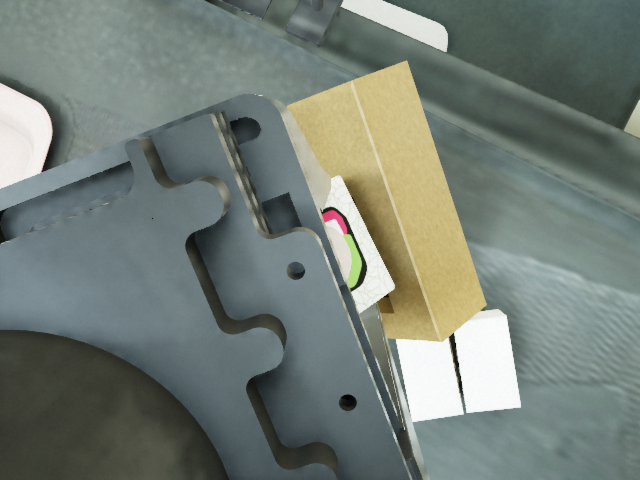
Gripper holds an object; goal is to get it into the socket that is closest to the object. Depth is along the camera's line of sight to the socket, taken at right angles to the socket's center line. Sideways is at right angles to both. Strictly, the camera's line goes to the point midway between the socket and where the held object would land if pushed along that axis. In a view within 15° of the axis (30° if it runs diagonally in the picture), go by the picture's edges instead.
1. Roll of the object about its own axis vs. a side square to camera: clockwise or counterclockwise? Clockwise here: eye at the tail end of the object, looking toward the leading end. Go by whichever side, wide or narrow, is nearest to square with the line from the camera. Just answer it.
clockwise
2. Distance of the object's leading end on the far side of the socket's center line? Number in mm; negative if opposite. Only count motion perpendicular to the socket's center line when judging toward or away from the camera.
-7.6
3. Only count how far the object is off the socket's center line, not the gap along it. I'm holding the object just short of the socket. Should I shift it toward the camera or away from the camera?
I should shift it away from the camera.
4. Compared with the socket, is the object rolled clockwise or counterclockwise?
counterclockwise
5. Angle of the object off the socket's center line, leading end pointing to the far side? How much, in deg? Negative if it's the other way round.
+1
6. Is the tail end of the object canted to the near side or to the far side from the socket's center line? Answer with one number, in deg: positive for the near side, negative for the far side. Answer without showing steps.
+1
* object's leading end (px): (346, 239)
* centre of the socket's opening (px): (348, 258)
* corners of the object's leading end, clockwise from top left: (299, 195), (339, 174), (396, 287), (351, 299)
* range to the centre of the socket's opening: 20.3 cm
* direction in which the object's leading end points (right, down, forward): [0.68, -0.39, 0.62]
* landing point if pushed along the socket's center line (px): (353, 235)
